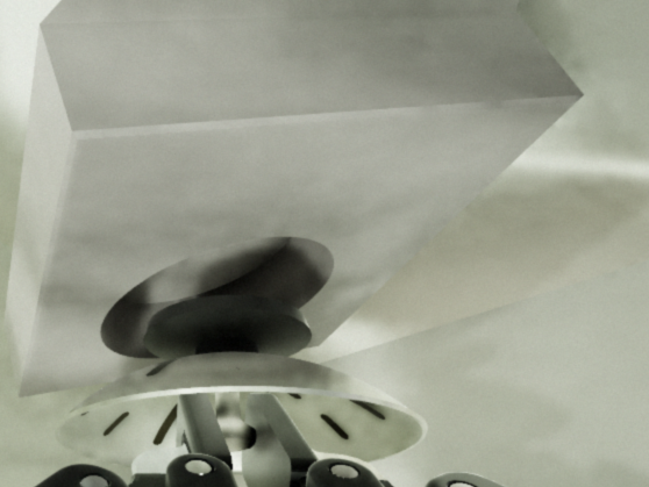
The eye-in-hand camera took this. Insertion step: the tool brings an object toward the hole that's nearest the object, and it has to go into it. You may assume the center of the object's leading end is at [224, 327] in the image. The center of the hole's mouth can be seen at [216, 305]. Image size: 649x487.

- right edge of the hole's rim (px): [334, 263]
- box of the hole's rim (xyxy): [100, 237, 333, 358]
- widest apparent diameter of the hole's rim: 244 px
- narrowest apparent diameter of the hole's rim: 95 px
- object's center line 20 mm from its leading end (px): [229, 403]
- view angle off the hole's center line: 67°
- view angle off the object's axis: 68°
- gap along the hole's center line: 7 mm
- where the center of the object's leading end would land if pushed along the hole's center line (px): [216, 304]
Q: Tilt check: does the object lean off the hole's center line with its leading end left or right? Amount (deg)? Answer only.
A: 16° right
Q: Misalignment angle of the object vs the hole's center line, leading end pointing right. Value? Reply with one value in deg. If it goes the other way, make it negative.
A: +16
